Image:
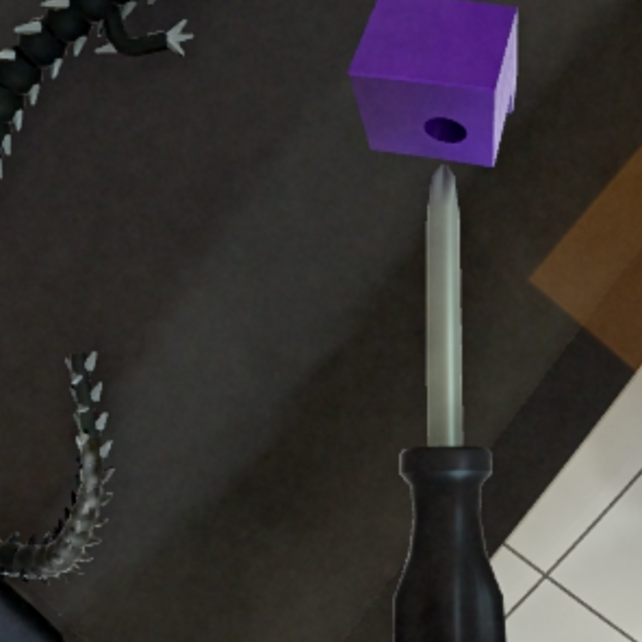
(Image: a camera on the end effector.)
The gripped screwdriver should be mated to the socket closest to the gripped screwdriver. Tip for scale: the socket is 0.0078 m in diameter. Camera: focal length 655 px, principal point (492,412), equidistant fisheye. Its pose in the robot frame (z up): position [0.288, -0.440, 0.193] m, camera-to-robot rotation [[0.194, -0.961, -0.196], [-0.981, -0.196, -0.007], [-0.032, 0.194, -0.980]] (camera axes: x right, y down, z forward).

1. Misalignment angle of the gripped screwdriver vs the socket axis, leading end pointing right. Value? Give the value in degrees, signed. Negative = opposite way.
-13

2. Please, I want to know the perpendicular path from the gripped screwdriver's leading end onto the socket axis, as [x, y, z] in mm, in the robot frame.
[3.1, -0.1, 8.0]

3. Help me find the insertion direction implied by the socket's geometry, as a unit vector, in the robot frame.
[0.93, 0.00, -0.36]

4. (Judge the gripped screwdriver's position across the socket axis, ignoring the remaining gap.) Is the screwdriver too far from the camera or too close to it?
Too far from the camera, by 8.5 mm.
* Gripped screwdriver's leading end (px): (443,165)
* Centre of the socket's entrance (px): (445,130)
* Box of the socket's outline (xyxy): [423, 117, 467, 142]
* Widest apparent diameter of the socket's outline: 44 px
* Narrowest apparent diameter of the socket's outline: 24 px
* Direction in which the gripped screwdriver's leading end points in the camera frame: [-0.03, -0.99, 0.15]
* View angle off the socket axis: 57°
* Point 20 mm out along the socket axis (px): (418,229)
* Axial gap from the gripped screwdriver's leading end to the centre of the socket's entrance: 2.2 mm
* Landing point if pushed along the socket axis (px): (445,156)
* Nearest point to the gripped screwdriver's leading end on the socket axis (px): (442,140)
